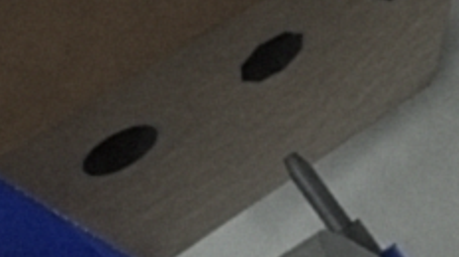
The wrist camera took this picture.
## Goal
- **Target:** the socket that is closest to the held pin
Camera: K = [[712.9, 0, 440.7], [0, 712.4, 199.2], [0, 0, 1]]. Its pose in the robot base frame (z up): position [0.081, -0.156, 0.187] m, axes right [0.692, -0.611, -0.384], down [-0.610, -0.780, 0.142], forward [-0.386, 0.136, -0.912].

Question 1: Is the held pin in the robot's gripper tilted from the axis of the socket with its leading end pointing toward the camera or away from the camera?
toward

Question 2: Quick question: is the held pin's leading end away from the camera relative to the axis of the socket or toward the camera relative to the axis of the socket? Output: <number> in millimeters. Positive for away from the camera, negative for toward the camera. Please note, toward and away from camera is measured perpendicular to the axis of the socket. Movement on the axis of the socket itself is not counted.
-3.5

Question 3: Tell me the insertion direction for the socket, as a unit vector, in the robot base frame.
[0.00, 1.00, 0.00]

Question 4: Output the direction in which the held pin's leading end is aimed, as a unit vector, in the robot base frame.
[0.10, 0.99, 0.14]

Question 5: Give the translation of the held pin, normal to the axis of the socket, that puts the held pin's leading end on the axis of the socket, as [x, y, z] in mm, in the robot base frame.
[5.1, 0.0, -6.8]

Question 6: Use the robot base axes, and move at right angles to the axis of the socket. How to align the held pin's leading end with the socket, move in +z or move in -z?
-z
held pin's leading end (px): (289, 155)
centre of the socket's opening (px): (272, 57)
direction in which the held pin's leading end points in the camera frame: [-0.59, -0.81, -0.03]

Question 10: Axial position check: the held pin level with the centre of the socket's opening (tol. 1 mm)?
no
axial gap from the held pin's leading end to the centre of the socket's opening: 17.3 mm
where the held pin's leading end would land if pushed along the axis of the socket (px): (229, 77)
